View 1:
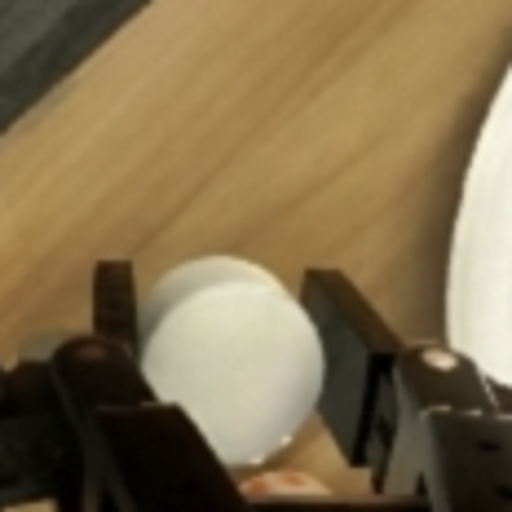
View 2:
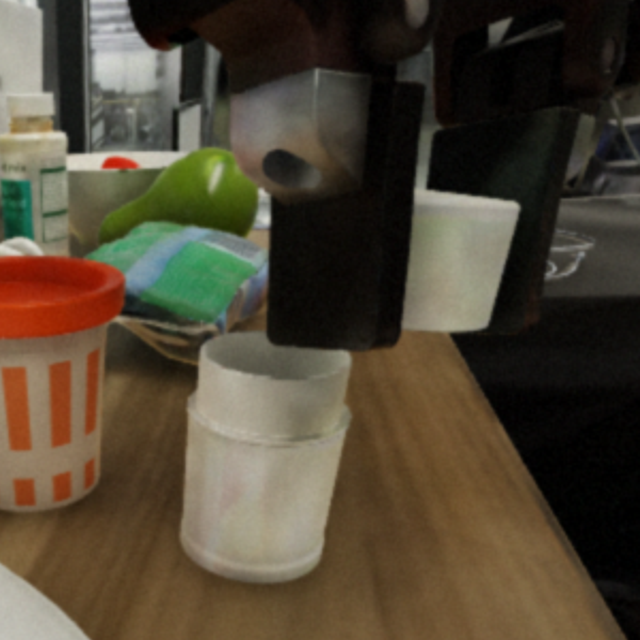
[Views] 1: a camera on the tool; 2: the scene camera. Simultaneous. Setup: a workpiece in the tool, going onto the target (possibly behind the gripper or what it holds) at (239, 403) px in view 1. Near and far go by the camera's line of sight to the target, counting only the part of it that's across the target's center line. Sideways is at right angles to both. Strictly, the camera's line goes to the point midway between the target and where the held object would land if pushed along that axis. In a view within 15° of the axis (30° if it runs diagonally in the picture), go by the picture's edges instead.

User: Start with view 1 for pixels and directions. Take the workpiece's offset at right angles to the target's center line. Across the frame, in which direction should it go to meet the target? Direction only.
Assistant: right
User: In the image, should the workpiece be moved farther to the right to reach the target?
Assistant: Yes
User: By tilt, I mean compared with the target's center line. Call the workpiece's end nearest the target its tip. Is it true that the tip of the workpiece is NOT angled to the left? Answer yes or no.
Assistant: yes
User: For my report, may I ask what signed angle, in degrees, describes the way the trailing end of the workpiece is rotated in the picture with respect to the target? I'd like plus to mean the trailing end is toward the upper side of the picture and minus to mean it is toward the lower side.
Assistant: -3°
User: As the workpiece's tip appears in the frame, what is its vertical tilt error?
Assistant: Tip tilted up
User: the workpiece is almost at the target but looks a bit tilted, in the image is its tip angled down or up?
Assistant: its tip is angled up.
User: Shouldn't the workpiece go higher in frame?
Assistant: No
